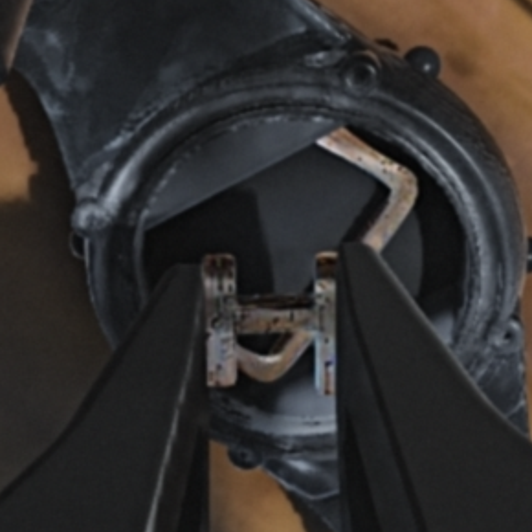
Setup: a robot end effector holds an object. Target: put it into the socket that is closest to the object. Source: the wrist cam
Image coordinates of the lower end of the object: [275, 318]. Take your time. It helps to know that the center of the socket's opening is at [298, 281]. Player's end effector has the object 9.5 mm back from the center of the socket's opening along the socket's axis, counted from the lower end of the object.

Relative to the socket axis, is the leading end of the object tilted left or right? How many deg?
5° left
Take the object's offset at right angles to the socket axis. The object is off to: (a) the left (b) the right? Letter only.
a
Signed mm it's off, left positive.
1.6 mm
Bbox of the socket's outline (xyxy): [130, 116, 471, 428]
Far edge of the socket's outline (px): [269, 425]
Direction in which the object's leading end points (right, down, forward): [-0.01, -0.22, 0.98]
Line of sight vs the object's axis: 22°
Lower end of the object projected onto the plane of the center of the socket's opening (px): [283, 278]
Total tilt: 7°
